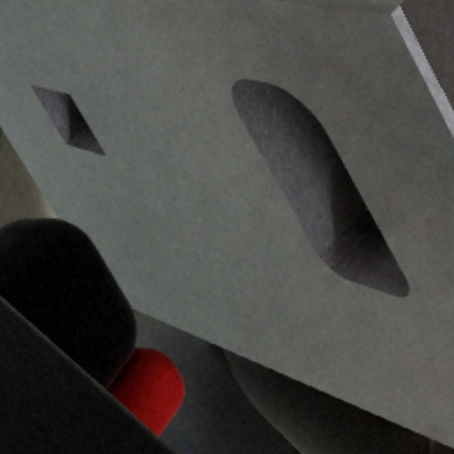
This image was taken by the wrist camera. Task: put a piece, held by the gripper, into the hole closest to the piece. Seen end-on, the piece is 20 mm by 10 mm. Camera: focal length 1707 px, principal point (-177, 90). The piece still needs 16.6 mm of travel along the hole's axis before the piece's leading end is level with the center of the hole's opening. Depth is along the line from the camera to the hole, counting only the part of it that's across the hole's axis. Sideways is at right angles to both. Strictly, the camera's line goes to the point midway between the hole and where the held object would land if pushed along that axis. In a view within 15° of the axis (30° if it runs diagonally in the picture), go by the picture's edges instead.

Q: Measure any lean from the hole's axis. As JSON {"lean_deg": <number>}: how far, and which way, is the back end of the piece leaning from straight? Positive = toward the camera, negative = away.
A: {"lean_deg": 16}
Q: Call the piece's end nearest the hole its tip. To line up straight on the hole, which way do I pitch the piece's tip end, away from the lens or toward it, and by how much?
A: Toward the lens, 16°
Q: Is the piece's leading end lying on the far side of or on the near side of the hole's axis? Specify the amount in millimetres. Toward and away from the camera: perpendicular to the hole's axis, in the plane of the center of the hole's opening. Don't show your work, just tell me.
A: 6.5 mm to the far side
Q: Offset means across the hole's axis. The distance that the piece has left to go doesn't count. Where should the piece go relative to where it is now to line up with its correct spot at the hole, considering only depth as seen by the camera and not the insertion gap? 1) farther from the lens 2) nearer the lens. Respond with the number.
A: 2
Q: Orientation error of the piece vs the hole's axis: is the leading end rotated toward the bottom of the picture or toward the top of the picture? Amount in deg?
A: 10 degrees up
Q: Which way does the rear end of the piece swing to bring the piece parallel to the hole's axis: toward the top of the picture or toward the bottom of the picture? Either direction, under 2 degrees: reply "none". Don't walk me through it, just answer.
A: up
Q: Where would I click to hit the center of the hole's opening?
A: (316, 187)
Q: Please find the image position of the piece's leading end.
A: (103, 297)
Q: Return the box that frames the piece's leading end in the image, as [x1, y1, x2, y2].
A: [23, 205, 191, 386]
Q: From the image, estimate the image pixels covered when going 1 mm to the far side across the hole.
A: 5.4
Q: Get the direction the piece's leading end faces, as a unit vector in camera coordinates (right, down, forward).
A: [0.60, -0.61, 0.52]
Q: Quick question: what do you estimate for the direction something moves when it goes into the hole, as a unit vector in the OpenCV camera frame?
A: [0.76, -0.60, 0.24]
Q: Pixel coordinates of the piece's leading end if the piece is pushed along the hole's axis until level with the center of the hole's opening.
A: (251, 167)
